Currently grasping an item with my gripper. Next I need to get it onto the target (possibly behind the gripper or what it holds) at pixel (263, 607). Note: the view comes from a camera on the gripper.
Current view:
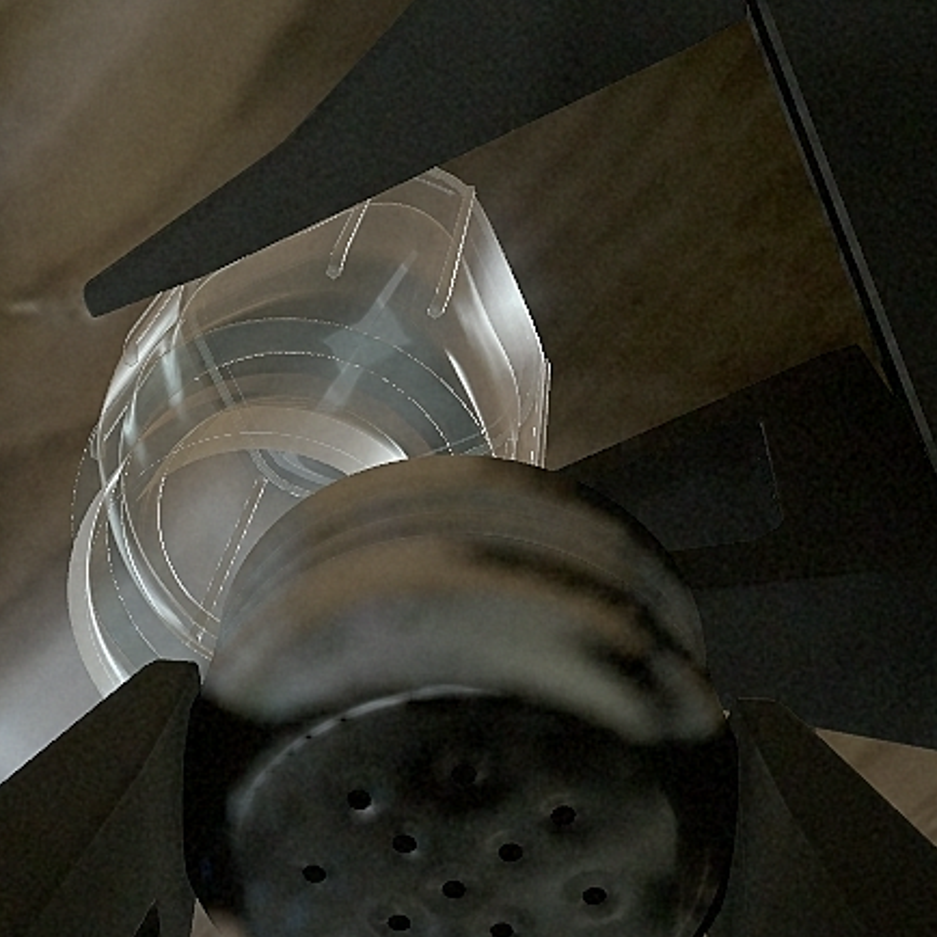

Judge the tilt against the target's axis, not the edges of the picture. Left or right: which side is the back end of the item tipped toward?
Right

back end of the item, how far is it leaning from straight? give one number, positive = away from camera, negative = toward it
+11°

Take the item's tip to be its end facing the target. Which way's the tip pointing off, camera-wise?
Toward the camera.

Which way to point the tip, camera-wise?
Away from the camera.

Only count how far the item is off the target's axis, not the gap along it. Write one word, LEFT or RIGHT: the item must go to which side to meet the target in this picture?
LEFT

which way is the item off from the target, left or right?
right

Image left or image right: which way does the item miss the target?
Image right
